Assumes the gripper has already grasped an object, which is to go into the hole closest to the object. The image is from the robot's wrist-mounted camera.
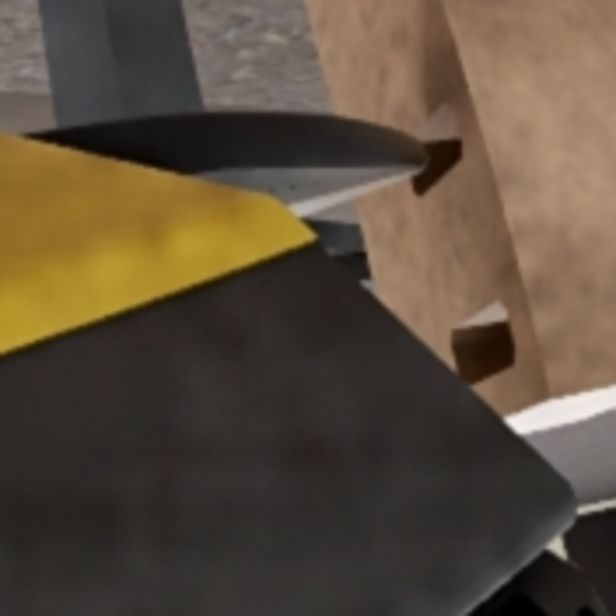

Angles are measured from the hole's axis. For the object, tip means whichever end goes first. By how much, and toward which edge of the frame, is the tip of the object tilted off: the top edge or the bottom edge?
2° toward the top edge

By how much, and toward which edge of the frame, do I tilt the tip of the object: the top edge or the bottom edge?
2° toward the bottom edge

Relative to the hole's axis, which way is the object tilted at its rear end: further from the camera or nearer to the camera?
nearer

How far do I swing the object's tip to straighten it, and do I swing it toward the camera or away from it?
23°, toward the camera

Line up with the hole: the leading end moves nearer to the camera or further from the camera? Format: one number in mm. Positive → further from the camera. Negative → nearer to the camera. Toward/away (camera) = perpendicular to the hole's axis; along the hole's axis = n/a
0

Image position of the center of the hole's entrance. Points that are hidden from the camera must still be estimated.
[432, 151]

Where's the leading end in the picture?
[419, 153]

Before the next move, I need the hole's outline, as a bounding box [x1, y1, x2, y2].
[402, 97, 465, 201]

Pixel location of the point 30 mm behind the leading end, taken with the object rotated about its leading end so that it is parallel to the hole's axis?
[235, 172]

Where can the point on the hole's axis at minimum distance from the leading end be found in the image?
[419, 152]

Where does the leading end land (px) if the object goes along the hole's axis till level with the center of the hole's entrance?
[432, 152]
